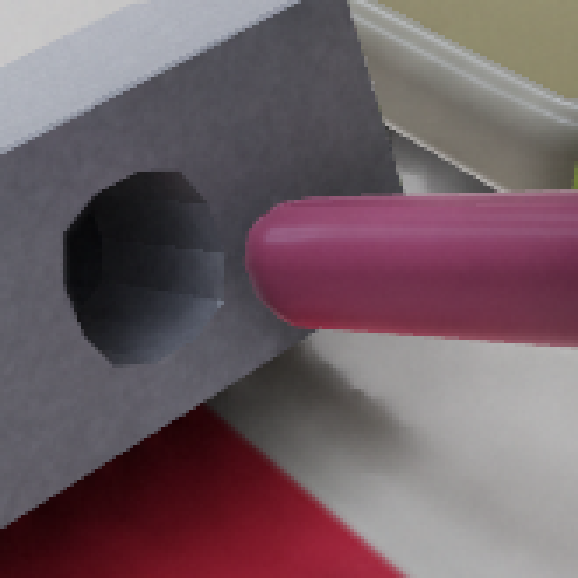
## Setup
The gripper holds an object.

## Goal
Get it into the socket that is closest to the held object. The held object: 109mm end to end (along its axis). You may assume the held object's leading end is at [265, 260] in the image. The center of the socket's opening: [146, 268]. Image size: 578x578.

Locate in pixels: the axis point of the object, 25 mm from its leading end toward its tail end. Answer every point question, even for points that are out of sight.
[509, 265]
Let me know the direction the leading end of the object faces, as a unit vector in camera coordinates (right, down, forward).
[-0.54, -0.07, 0.84]
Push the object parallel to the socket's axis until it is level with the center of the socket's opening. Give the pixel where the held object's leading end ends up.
[244, 257]
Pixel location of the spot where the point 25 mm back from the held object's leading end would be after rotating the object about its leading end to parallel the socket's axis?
[490, 287]
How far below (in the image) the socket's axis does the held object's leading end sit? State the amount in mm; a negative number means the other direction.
-2
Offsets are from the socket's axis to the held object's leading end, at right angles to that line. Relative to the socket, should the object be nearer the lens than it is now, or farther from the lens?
Nearer
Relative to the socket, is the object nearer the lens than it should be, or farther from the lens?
Farther
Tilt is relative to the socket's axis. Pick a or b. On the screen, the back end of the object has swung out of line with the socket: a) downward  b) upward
b
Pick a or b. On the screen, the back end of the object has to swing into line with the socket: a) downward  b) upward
a
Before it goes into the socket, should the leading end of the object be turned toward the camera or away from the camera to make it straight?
away
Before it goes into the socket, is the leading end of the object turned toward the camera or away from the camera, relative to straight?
toward
